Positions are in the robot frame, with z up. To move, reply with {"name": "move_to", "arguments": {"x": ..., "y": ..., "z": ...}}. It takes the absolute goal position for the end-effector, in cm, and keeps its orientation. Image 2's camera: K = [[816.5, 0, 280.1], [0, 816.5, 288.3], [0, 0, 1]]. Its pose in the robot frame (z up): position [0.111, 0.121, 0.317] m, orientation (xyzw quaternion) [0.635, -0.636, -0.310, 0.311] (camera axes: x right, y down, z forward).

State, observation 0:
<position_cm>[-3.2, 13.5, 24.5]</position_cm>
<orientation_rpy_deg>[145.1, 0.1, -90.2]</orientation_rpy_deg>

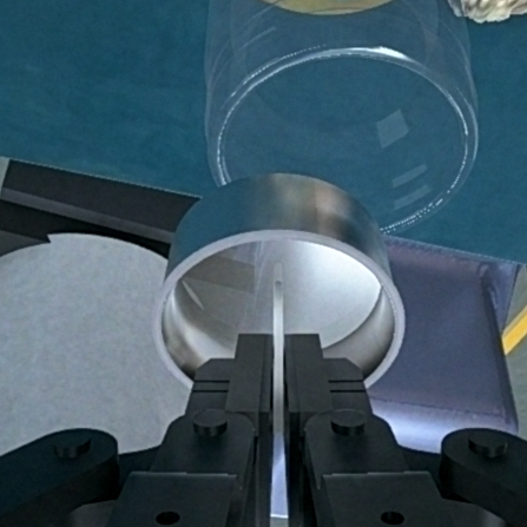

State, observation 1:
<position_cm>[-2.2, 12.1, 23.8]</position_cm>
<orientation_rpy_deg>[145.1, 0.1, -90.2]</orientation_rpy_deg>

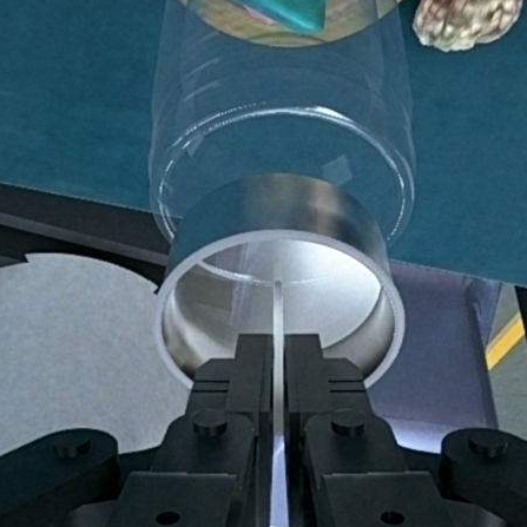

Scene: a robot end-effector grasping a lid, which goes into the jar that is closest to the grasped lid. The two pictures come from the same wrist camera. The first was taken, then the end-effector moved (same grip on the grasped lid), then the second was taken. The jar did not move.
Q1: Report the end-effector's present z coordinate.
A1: 23.8
